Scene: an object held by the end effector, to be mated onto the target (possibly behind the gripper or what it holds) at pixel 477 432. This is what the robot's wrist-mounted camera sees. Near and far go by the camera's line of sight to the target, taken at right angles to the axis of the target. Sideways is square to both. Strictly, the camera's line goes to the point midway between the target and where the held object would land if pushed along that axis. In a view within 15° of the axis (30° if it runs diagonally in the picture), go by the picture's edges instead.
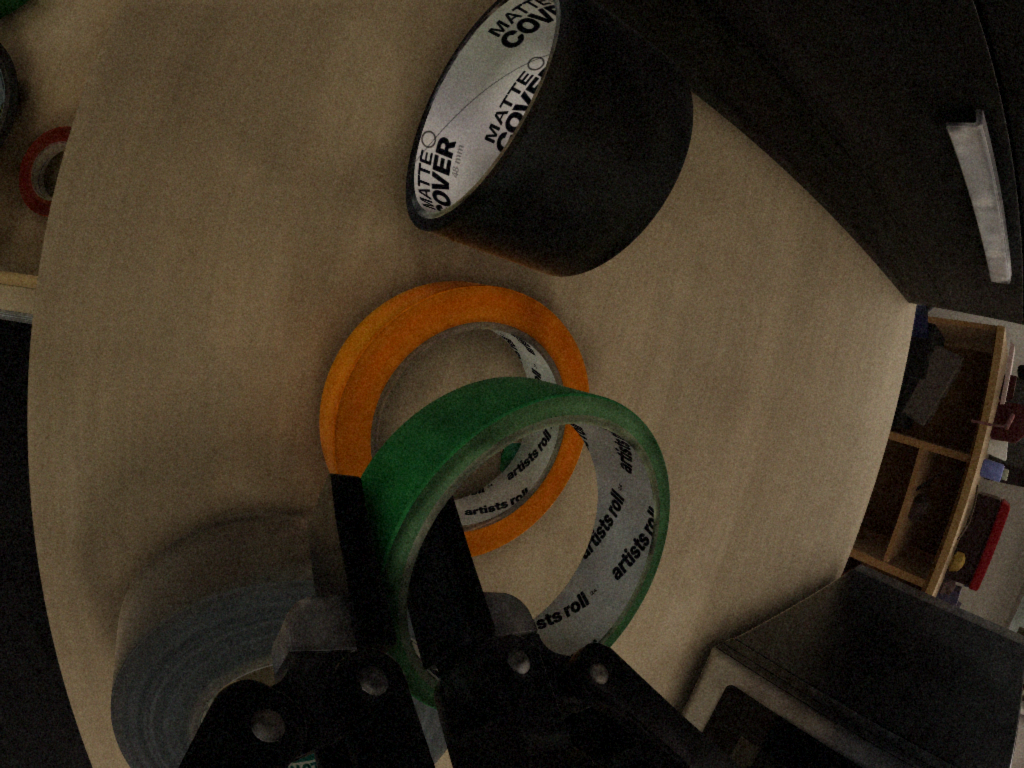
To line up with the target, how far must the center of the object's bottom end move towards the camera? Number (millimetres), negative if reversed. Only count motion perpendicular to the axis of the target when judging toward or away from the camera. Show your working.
Leading end at [495, 535], target at [477, 432]
Gap along the axis ≈ 48.4 mm
Pushed straight on, it lands at [427, 474]
Its miss has a component of 14.2 px nearer to the camera
Scale that way ≈ 2.32 px/mm
Offset = 14.2 / 2.32 = 6.1 mm
Answer: -6.1
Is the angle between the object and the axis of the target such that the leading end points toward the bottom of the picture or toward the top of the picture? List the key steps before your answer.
Leading end at [495, 535]
20 mm back along its center line: [537, 565]
If it were straight, that would be at [535, 569]
The difference has a component of 4.6 px toward the top of the picture
At about 3.89 px/mm, that's 4.6 / 3.89 = 1.2 mm
Its tail end leans asin(1.2 / 20) = 3° that way, so its leading end points toward the bottom of the picture
Answer: Down
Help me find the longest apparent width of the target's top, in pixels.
286 px
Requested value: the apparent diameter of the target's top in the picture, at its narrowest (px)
243 px
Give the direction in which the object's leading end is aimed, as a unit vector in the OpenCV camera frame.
[-0.56, -0.17, 0.81]
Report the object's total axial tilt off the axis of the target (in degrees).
3°
